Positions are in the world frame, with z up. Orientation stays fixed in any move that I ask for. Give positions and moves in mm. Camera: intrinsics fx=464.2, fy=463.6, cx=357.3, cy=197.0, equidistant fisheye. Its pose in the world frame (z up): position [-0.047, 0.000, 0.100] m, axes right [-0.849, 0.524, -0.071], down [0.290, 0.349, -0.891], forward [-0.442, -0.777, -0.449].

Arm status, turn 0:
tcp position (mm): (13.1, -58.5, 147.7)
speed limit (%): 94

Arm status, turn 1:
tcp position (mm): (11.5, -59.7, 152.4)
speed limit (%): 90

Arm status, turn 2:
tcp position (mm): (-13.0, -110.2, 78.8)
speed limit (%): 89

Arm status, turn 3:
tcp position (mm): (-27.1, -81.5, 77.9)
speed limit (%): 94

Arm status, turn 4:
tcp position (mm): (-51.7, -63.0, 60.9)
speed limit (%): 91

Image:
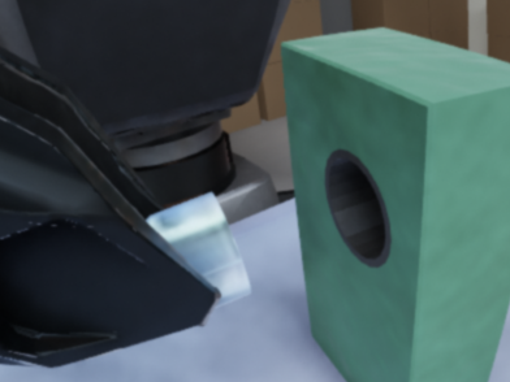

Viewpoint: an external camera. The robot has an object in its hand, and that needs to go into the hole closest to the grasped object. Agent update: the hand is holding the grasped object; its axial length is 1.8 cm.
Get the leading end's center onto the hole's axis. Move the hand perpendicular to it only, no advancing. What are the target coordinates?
(-51.7, -63.0, 59.1)

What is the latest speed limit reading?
91%

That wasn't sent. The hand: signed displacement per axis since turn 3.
(-24.6, 18.5, -17.0)
